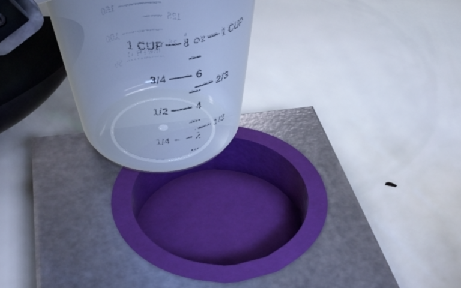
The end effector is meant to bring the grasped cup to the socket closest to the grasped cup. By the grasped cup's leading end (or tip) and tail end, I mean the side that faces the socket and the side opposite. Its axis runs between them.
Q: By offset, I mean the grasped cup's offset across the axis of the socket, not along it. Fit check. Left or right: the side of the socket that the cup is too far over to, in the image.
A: Left

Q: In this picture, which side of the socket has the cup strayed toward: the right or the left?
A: It has strayed toward the left.

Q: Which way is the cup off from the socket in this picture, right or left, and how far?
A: Left, 24.0 mm

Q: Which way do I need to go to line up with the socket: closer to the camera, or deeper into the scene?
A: Closer to the camera.

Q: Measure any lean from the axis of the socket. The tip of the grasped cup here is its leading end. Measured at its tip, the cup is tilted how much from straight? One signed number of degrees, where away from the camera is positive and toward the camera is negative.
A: -3°
